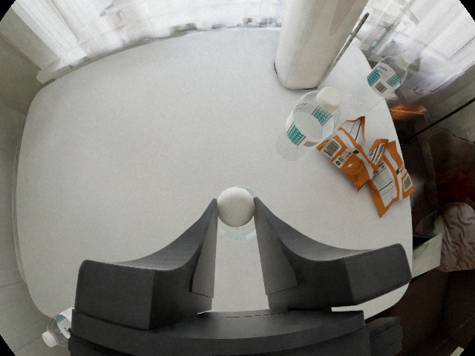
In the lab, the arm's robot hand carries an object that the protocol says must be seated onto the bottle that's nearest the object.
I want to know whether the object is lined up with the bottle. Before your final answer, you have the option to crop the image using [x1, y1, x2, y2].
[180, 140, 280, 240]
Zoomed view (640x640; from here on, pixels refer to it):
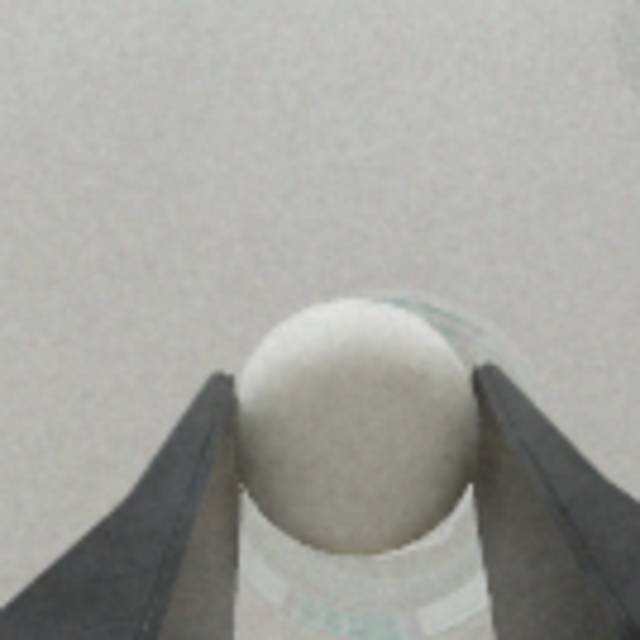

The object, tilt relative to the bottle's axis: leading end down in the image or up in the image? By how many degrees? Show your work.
Leading end at (354,417)
10 mm back along its center line: (357,440)
If it were straight, that would be at (354,415)
The difference has a component of 24.9 px down in the image
At about 8.96 px/mm, that's 24.9 / 8.96 = 2.8 mm
Its back end leans asin(2.8 / 10) = 16° that way, so its leading end points up in the image
=> up, 16°

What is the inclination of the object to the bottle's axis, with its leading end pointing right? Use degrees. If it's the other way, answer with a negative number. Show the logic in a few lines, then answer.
Leading end at (354,417)
10 mm back along its center line: (357,440)
If it were straight, that would be at (354,415)
The difference has a component of 3.3 px right
At about 9.06 px/mm, that's 3.3 / 9.06 = 0.4 mm
Its back end leans asin(0.4 / 10) = 2° that way, so its leading end points left
=> -2

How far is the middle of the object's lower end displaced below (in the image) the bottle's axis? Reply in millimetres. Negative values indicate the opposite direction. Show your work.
Leading end at (354,417), bottle at (393,474)
Gap along the axis ≈ 23.0 mm
Pushed straight on, it lands at (354,420)
Its miss has a component of 53.6 px up in the image
Scale that way ≈ 7.26 px/mm
Offset = 53.6 / 7.26 = 7.4 mm
=> -7.4

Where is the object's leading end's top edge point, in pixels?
(355,299)

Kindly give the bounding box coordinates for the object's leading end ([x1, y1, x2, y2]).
[234, 299, 474, 529]

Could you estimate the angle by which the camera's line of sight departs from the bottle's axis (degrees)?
2°

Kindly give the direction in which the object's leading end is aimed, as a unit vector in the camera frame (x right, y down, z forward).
[-0.05, -0.12, 0.99]

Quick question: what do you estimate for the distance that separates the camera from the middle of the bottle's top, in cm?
17.3 cm

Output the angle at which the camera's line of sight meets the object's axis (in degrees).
15°
